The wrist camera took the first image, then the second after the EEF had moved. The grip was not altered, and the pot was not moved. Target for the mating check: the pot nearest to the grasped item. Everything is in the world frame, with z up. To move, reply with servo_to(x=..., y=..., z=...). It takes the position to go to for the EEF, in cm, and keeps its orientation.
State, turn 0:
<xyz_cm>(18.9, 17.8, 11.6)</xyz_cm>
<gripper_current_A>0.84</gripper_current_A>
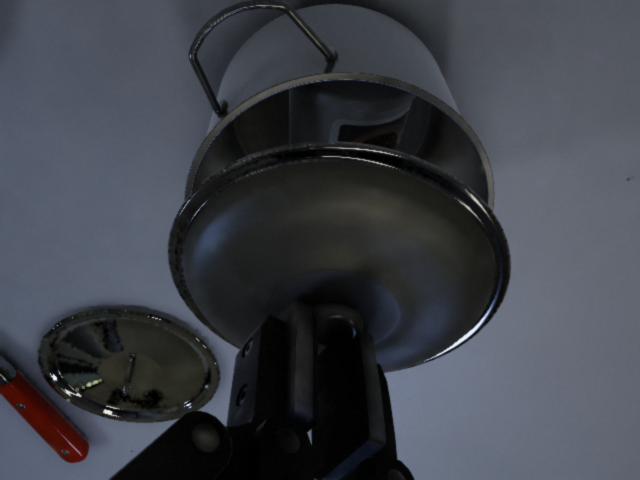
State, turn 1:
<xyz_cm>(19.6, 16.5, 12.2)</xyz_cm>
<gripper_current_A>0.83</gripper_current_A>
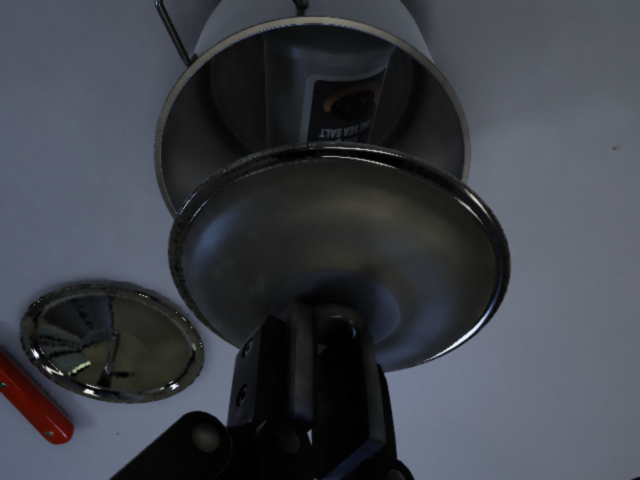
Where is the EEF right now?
(19.6, 16.5, 12.2)
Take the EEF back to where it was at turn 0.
servo_to(x=18.9, y=17.8, z=11.6)
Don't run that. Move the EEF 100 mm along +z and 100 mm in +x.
servo_to(x=29.6, y=16.5, z=22.2)
